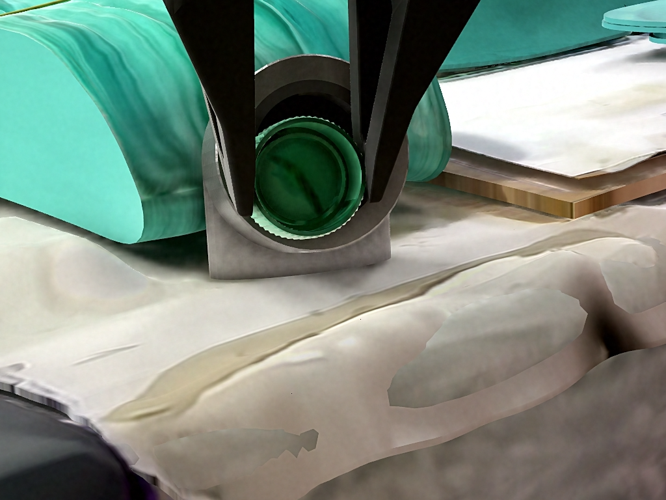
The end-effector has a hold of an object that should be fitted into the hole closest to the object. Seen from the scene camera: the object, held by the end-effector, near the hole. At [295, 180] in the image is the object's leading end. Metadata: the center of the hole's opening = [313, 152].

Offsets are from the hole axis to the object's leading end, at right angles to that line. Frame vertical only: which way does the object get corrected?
Toward the top
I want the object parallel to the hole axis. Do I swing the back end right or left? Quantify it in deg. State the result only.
Right, 0.5°
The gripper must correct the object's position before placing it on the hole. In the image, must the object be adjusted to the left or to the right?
To the right
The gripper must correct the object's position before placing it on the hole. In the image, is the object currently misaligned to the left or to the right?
To the left
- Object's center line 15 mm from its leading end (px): [306, 177]
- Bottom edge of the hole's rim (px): [313, 213]
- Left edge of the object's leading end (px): [236, 179]
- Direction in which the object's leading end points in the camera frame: [-0.20, 0.01, 0.98]
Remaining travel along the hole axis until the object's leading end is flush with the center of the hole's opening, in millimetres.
Unclear from nearly end-on: about 7 to 61 mm. A side view would help.
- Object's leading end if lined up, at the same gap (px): [323, 149]
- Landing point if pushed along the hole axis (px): [286, 182]
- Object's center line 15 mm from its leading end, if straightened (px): [306, 177]
